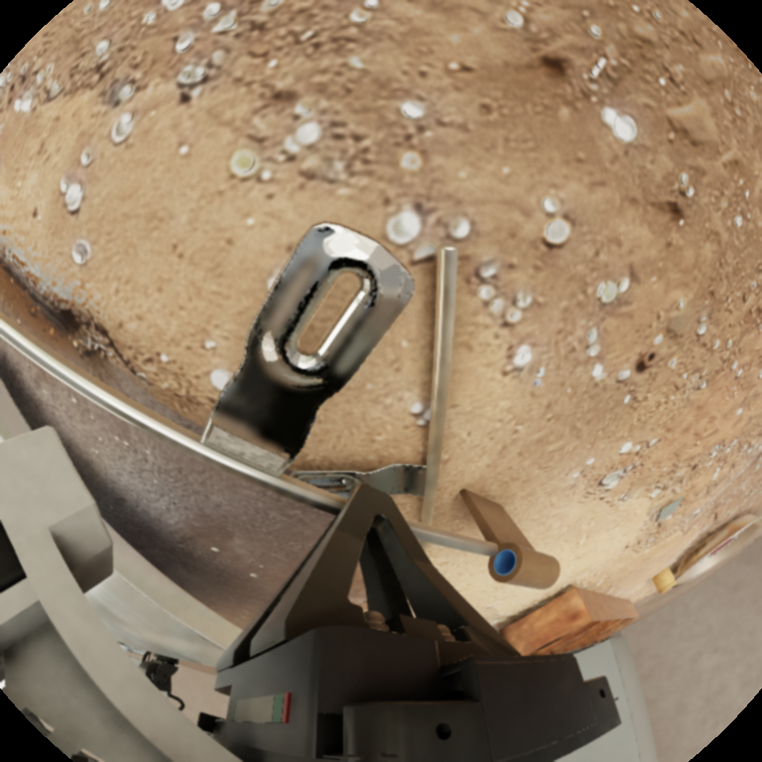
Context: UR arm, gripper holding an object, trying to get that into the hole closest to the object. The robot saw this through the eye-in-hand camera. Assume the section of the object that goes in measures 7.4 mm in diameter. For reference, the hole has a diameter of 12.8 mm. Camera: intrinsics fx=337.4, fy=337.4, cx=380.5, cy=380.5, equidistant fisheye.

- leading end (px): (493, 550)
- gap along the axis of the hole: 6 mm
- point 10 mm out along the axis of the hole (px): (493, 559)
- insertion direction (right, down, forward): [0.78, 0.50, 0.37]
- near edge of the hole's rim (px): (514, 565)
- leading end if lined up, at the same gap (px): (497, 560)
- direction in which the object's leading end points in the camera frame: [0.81, 0.45, 0.37]
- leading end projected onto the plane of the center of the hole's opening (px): (500, 552)
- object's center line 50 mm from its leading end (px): (421, 531)

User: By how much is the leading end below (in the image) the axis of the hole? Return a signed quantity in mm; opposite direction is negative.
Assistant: -5

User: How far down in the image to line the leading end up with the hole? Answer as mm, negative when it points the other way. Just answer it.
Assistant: 5

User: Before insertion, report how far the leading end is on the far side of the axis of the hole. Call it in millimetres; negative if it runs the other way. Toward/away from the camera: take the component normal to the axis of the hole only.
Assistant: 5
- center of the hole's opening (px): (504, 562)

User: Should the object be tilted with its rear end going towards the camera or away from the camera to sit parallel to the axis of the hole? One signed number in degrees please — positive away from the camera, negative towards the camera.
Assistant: -1

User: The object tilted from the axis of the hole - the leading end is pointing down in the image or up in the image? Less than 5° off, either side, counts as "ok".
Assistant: ok

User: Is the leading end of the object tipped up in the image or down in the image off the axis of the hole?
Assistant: up
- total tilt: 3°
